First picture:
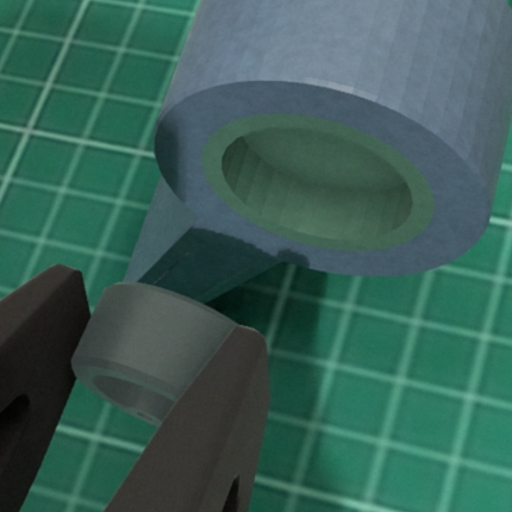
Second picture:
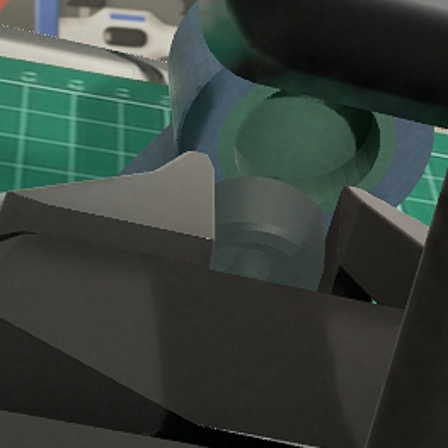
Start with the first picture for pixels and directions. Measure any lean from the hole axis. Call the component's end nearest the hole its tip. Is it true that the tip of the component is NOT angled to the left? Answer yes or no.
yes
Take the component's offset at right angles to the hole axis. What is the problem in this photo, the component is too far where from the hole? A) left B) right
A
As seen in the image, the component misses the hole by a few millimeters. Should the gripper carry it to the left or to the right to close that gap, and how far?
To the right, 10 mm
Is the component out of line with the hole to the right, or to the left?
left
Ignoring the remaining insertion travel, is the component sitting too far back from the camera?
Yes.
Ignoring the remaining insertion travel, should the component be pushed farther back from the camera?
No.
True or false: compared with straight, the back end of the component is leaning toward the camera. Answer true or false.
false
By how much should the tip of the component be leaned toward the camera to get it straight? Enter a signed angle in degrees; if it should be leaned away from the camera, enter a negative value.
-10°
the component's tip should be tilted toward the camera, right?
no
